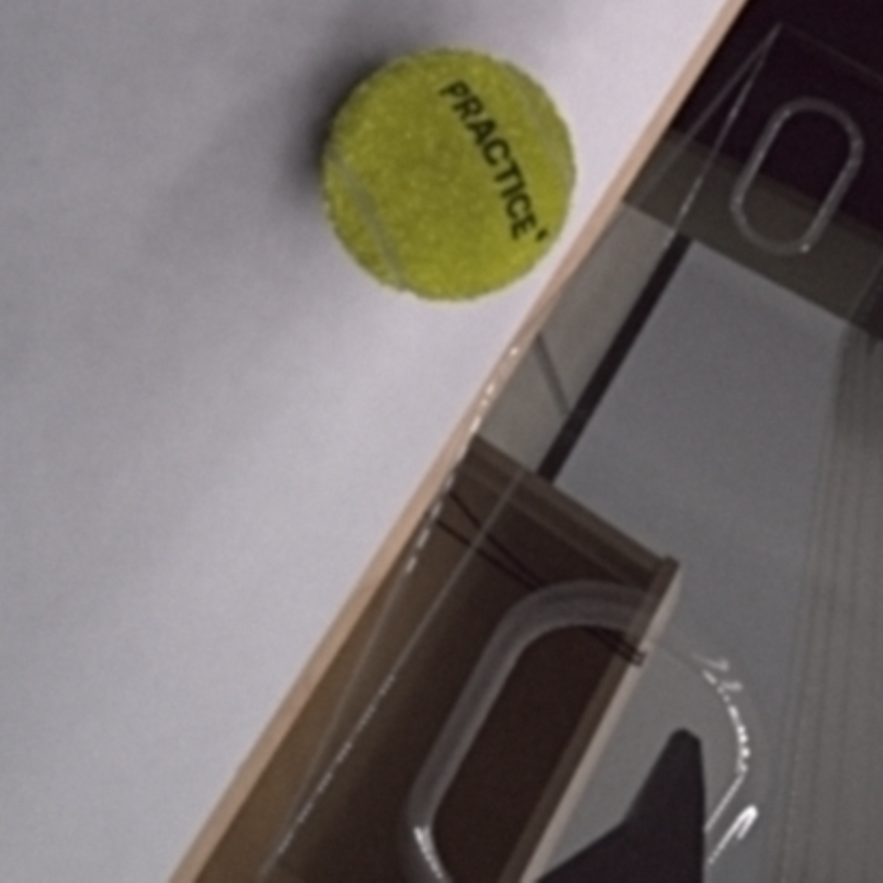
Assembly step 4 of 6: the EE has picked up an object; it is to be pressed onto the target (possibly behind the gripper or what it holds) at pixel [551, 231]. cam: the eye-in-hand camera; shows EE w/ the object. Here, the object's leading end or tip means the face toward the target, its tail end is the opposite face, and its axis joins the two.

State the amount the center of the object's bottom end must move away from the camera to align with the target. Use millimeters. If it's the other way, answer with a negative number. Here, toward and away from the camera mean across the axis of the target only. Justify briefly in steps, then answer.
Leading end at (629, 268), target at (551, 231)
Gap along the axis ≈ 22.7 mm
Pushed straight on, it lands at (551, 224)
Its miss has a component of 3.0 px toward the camera
Scale that way ≈ 1.16 px/mm
Offset = 3.0 / 1.16 = 2.6 mm
=> +2.6
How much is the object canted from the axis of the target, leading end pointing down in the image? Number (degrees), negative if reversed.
-1
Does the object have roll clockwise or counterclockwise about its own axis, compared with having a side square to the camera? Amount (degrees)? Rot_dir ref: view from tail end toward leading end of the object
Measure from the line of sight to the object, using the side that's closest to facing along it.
Counterclockwise, 27°
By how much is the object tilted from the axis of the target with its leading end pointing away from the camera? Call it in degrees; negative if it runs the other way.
-9
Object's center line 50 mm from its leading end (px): (816, 375)
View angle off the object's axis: 87°
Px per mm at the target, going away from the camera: 1.2
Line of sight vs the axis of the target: 73°
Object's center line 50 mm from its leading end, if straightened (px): (820, 375)
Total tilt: 9°
